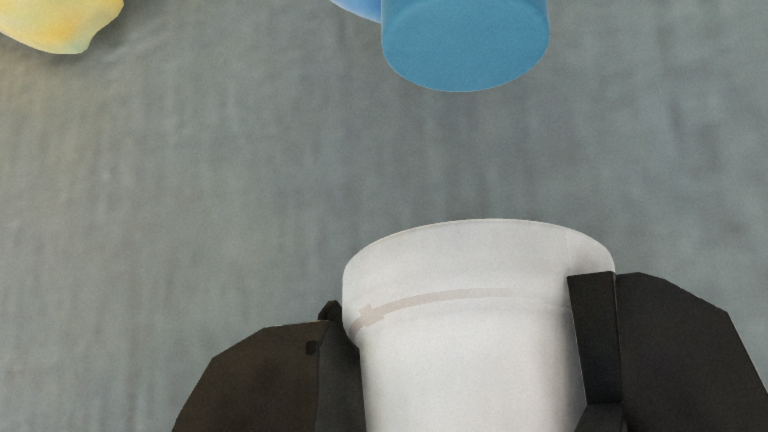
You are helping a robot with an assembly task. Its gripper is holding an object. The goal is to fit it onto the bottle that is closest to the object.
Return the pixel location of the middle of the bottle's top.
(465, 48)

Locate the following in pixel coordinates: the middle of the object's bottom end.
(476, 271)

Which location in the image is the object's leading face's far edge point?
(478, 314)

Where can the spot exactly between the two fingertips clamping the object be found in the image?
(493, 335)

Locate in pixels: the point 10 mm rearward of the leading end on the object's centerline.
(482, 377)

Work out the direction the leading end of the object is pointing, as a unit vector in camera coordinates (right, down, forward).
[-0.01, -0.91, 0.42]

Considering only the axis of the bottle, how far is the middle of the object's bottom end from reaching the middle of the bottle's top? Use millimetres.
18.1 mm

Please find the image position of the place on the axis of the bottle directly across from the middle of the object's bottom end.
(474, 228)

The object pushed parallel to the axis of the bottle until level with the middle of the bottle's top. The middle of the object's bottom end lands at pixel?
(468, 106)

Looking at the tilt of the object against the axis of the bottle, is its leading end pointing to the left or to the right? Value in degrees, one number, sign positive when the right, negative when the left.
-0.5

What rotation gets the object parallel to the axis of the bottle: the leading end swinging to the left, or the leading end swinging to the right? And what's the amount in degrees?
0.5 degrees right

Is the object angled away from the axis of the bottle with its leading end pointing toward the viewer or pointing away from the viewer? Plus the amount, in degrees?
0.0 degrees

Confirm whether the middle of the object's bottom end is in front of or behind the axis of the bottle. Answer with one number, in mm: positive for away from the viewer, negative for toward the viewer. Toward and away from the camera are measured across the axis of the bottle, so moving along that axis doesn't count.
10.1

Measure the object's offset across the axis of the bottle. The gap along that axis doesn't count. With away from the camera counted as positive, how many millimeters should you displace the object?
-10.1 mm
